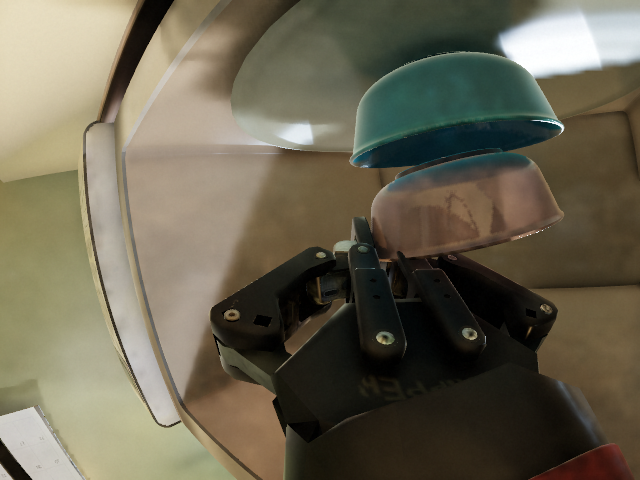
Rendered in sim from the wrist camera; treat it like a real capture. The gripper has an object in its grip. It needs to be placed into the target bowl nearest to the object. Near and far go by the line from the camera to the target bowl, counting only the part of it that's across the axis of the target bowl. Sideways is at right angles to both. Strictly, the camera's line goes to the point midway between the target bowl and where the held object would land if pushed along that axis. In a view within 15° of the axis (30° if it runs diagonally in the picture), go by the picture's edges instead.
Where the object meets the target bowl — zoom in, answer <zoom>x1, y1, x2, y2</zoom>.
<zoom>250, 0, 630, 380</zoom>
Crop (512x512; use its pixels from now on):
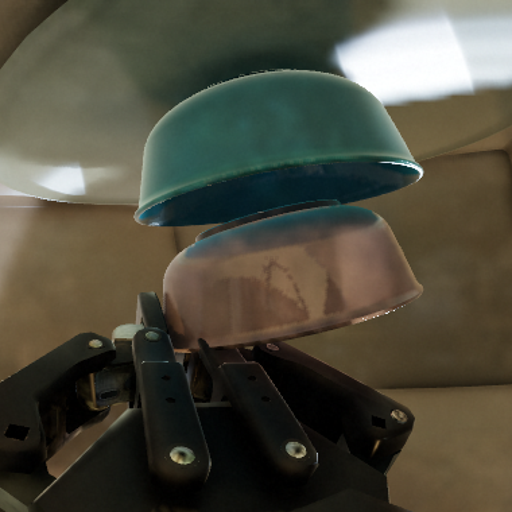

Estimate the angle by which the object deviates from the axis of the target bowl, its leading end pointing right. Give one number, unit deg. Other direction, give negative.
-5

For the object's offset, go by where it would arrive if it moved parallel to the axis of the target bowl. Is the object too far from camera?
Yes

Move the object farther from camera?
No
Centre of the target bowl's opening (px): (279, 199)
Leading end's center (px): (267, 220)
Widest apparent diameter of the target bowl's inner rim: 281 px
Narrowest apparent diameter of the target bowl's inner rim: 46 px
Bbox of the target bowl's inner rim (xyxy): [139, 161, 417, 225]
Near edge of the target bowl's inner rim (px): (277, 168)
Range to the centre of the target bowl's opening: 16.3 cm
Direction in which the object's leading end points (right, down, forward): [-0.24, -0.97, -0.03]
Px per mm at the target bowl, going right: 2.5
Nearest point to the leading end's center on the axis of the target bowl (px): (282, 215)
